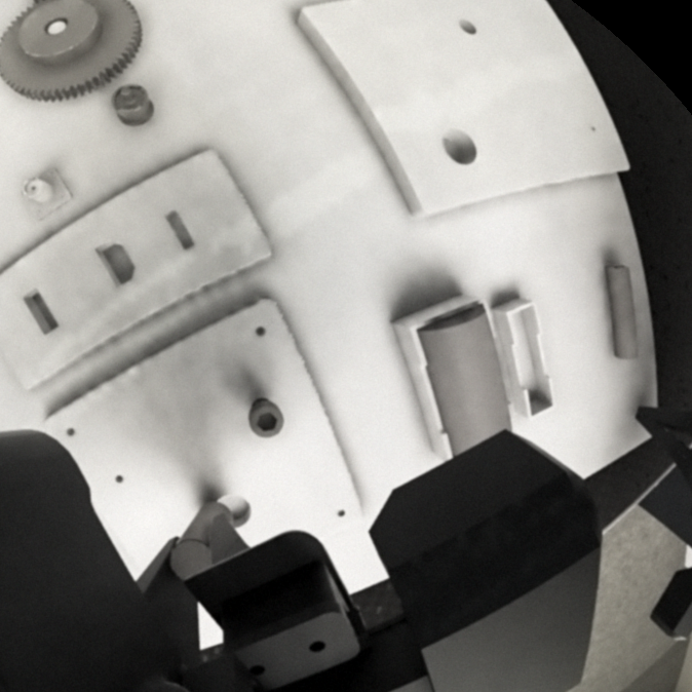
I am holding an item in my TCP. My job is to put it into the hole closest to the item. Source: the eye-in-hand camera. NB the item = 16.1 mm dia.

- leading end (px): [215, 519]
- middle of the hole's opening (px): [232, 512]
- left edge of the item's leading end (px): [197, 518]
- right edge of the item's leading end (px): [233, 519]
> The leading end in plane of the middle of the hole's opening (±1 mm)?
no
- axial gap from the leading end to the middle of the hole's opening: 6.7 mm
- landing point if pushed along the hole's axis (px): [215, 511]
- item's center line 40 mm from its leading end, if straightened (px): [214, 573]
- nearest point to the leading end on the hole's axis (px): [232, 519]
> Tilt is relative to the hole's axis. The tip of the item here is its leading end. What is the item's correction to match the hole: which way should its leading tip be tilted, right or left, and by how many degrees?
Left, 8 degrees
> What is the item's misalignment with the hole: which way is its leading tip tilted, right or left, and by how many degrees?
Right, 8 degrees
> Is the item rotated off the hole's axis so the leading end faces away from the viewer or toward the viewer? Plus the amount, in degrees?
away, 13 degrees
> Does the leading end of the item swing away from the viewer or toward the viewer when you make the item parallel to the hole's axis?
toward
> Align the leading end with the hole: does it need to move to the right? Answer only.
yes
